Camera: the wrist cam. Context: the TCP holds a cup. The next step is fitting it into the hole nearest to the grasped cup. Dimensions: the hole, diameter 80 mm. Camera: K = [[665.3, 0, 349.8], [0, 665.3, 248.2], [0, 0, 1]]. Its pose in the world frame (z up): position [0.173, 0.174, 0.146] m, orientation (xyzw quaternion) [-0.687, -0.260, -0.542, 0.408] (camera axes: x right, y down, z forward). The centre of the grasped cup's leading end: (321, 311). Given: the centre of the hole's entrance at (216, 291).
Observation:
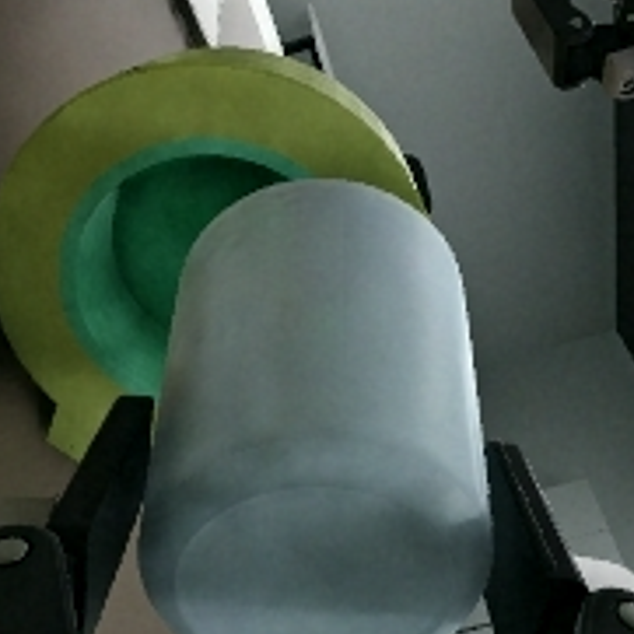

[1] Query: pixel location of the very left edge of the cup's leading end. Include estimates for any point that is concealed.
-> (178, 286)
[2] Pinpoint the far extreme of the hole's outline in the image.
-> (198, 405)
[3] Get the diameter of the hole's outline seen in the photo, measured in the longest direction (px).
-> 282 px
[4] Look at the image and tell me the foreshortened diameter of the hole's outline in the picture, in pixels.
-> 249 px
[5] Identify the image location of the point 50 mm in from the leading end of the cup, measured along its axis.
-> (319, 442)
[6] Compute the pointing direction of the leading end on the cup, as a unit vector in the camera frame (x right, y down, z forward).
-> [-0.03, -0.44, 0.90]
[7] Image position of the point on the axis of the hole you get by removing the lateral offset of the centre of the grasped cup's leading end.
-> (207, 315)
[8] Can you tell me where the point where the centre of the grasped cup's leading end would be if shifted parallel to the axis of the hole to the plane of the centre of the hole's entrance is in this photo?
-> (322, 287)
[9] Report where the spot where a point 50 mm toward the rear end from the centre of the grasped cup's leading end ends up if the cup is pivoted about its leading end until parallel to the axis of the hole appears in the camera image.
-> (319, 425)
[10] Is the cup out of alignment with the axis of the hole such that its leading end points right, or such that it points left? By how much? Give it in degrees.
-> left, 1 degree
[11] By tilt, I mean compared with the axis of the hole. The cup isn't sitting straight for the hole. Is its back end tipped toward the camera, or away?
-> Away
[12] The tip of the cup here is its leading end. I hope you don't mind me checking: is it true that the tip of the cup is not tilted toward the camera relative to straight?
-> No
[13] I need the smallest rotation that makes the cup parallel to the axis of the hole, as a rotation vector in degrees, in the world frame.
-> [-1, 0, -5]
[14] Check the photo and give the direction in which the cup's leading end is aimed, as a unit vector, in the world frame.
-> [0.11, 0.99, 0.03]
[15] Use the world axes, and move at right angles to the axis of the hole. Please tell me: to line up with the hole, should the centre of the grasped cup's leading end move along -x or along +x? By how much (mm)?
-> -x, 7.9 mm
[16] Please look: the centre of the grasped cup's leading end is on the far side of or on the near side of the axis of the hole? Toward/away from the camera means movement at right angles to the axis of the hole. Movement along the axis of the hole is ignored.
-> near side
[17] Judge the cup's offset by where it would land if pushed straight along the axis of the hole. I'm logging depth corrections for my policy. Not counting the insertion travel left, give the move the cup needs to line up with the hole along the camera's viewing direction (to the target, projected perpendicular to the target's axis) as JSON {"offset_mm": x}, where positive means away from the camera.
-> {"offset_mm": 7.2}
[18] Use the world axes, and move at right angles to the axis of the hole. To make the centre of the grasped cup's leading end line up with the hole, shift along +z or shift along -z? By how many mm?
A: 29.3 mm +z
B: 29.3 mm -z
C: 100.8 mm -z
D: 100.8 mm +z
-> B
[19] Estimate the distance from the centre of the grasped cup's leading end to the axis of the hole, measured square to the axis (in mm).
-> 30.4 mm
